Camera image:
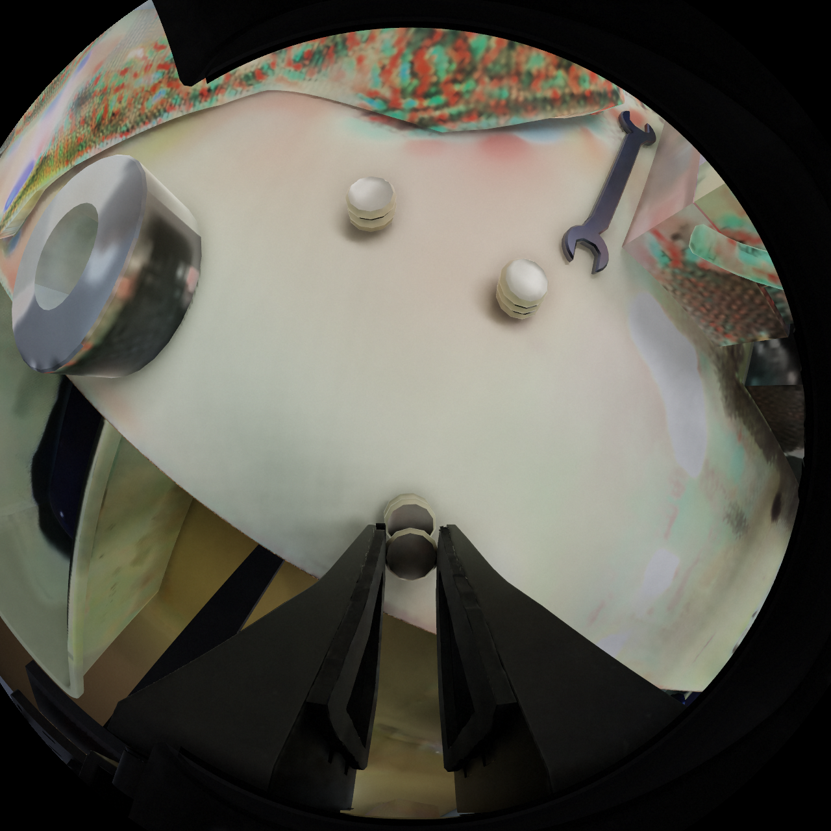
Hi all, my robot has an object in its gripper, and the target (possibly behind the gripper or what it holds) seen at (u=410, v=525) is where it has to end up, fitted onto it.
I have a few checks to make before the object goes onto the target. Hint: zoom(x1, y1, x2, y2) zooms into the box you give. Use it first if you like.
zoom(310, 450, 470, 610)
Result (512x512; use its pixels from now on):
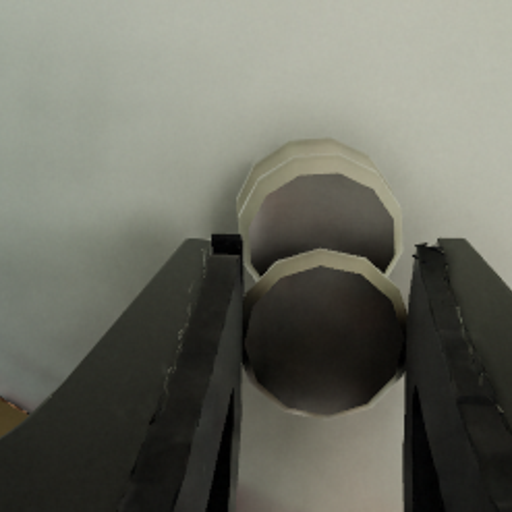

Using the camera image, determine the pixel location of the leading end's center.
x=323, y=330

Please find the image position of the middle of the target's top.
x=322, y=242

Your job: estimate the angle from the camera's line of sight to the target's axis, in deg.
21°

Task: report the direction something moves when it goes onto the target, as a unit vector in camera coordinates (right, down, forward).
[-0.07, -0.04, 1.00]

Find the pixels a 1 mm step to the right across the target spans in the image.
10.4

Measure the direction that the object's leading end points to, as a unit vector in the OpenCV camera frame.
[-0.02, 0.16, 0.99]

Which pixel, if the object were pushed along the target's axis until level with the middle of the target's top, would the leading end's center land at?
x=321, y=311

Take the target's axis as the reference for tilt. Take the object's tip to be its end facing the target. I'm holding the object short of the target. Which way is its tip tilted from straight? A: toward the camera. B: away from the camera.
B

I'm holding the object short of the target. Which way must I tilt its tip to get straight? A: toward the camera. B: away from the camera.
A

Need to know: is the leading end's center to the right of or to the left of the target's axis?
left

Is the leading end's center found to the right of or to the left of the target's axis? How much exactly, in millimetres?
left, 1.2 mm

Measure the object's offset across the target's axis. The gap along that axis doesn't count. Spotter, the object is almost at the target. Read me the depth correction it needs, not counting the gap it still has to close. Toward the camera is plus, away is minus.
+7.3 mm

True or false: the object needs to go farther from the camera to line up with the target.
False

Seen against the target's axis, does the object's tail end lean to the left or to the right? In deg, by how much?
left, 2°
